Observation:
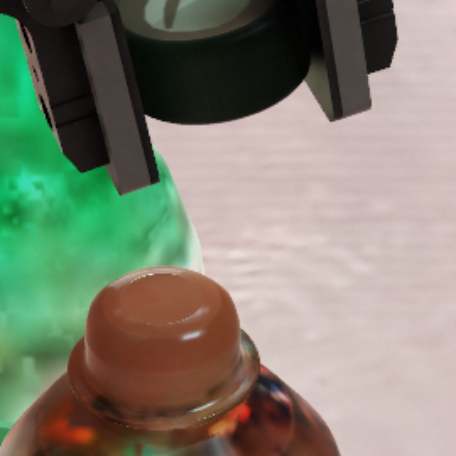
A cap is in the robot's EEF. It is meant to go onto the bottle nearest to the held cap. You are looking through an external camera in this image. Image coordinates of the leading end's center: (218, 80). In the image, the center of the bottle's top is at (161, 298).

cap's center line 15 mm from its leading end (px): (200, 1)
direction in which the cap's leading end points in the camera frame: [0.17, 0.78, 0.60]
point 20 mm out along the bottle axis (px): (156, 201)
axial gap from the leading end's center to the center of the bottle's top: 36 mm
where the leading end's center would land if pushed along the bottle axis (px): (223, 259)
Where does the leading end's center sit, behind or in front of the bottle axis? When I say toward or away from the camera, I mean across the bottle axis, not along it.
behind
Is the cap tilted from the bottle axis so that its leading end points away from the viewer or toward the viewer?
toward
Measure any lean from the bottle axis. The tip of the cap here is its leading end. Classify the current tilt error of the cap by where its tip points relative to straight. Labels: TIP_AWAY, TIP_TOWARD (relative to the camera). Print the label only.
TIP_TOWARD
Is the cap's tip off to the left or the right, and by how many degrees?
The right, 10°
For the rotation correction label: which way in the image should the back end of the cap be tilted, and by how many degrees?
Right, 10°
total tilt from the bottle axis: 10°
